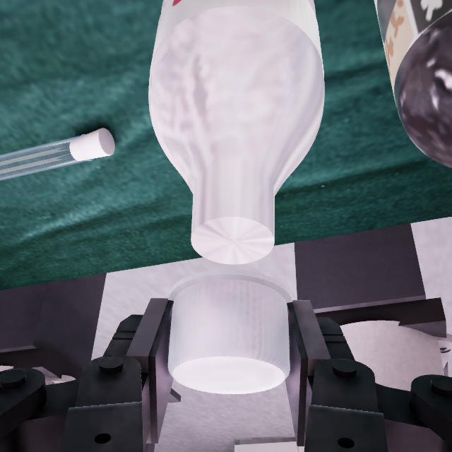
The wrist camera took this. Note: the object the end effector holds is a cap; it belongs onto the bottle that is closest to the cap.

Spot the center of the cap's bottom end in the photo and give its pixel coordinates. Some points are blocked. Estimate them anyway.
(230, 299)
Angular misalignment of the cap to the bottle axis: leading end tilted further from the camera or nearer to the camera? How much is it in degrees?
Nearer, 1°
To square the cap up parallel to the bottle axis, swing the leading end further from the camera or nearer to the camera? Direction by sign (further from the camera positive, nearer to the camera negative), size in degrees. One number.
+1
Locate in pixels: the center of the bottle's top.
(232, 242)
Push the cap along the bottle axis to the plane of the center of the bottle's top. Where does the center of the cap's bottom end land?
(232, 233)
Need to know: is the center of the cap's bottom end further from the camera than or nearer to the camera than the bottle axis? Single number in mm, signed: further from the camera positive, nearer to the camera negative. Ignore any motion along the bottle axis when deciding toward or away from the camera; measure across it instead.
-4.8
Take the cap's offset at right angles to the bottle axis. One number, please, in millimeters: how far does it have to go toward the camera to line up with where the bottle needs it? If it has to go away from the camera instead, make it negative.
-4.8 mm
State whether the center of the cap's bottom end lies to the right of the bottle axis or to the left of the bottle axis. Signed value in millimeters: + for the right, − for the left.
-0.2
